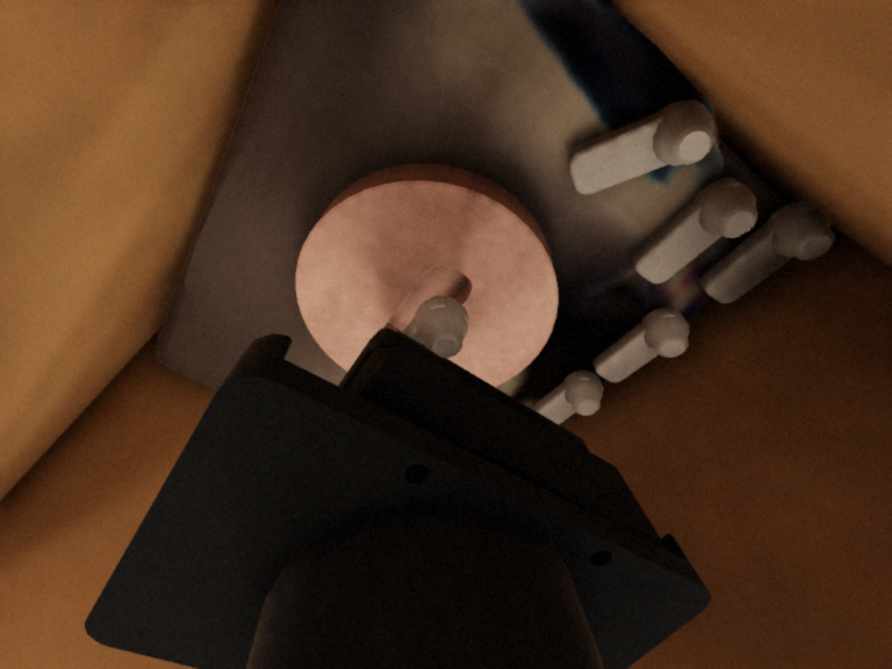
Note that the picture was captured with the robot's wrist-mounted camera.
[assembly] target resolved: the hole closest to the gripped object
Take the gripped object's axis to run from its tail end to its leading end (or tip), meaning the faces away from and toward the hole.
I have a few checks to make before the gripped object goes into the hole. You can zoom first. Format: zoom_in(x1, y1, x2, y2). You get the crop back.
zoom_in(340, 230, 520, 410)
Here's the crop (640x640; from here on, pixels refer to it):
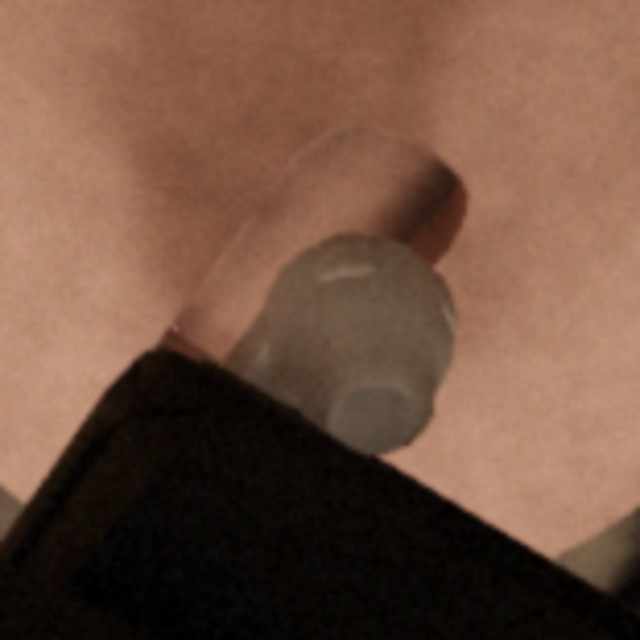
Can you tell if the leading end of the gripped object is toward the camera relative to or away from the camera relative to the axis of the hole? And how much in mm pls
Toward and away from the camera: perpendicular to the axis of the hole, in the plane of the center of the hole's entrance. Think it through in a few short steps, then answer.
Leading end at [282, 389], hole at [302, 286]
Gap along the axis ≈ 19.2 mm
Pushed straight in, it lands at [300, 286]
Its miss has a component of 0.5 px away from the camera
Scale that way ≈ 6.75 px/mm
Offset = 0.5 / 6.75 = 0.1 mm
=> away, 0.1 mm
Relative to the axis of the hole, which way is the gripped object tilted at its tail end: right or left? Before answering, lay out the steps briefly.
Leading end at [282, 389]
10 mm back along its center line: [288, 450]
If it were straight, that would be at [271, 449]
The difference has a component of 16.7 px right
At about 9.54 px/mm, that's 16.7 / 9.54 = 1.8 mm
Its tail end leans asin(1.8 / 10) = 10° that way, so its leading end points left
=> right
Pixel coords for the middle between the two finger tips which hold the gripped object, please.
[250, 450]
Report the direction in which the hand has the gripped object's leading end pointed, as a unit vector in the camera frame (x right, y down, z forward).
[-0.11, -0.64, 0.76]
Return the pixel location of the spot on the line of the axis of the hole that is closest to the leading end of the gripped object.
[284, 389]
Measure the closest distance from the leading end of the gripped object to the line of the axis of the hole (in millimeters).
0.2 mm
